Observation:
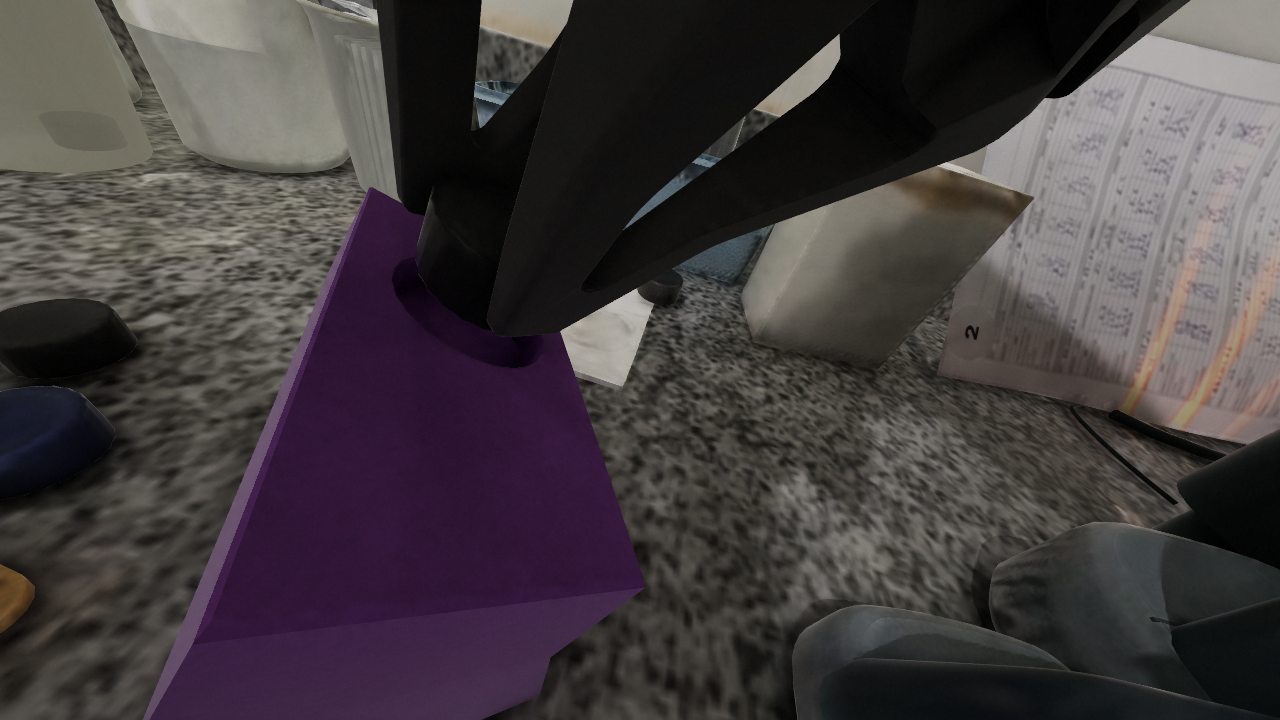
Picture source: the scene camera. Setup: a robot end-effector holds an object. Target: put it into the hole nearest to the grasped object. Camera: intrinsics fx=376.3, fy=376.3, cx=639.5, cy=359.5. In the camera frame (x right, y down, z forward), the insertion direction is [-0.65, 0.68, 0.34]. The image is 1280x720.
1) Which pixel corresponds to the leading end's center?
(492, 280)
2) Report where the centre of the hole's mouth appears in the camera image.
(477, 309)
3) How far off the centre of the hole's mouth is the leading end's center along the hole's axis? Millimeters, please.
8 mm
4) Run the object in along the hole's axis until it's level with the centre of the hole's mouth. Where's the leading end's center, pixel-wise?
(472, 310)
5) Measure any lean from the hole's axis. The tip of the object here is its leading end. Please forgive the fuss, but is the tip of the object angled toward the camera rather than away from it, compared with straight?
No
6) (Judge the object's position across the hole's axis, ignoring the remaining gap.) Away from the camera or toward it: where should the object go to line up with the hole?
Away from it
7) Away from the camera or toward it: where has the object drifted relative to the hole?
Toward it
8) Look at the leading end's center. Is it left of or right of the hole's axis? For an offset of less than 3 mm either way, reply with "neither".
neither
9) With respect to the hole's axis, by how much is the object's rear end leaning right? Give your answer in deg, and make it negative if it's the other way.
-4.9
